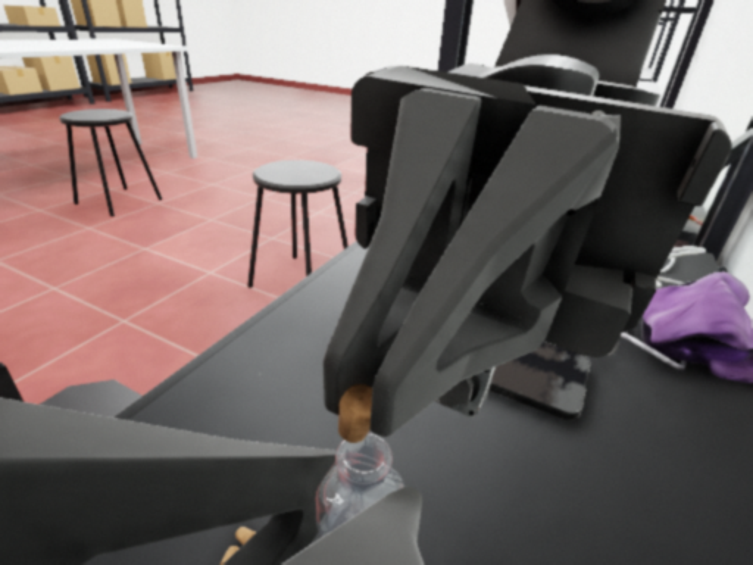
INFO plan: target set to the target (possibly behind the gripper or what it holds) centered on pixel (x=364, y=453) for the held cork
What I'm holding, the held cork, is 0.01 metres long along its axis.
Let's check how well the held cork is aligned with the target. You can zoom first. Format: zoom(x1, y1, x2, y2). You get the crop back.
zoom(270, 370, 420, 520)
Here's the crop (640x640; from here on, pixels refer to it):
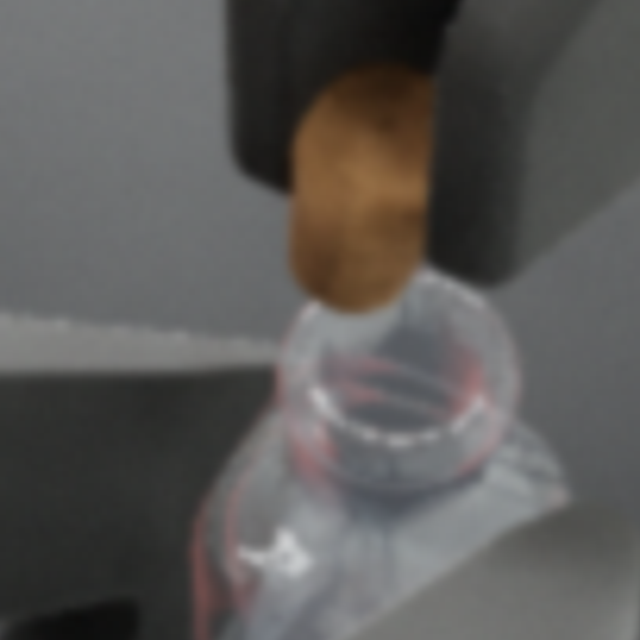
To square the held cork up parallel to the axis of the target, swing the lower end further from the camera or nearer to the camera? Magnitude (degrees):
nearer, 3.9°
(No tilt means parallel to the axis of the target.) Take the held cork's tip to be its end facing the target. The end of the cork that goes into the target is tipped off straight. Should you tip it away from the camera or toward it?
toward
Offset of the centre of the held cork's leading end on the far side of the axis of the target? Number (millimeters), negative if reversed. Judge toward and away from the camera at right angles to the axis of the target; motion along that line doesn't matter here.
4
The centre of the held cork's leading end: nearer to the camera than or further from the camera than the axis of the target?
further
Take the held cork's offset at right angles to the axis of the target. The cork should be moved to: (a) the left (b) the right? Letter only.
b
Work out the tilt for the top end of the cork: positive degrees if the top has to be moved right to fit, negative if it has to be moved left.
-12.0°
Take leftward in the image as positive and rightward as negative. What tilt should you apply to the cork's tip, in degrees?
-12.0°
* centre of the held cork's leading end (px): [344, 270]
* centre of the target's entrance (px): [401, 357]
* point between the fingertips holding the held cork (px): [356, 139]
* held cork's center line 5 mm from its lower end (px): [370, 200]
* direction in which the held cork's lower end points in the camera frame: [-0.26, 0.79, 0.56]
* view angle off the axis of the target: 37.4°
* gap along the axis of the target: 1 mm
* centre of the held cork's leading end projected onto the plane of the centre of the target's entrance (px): [343, 287]
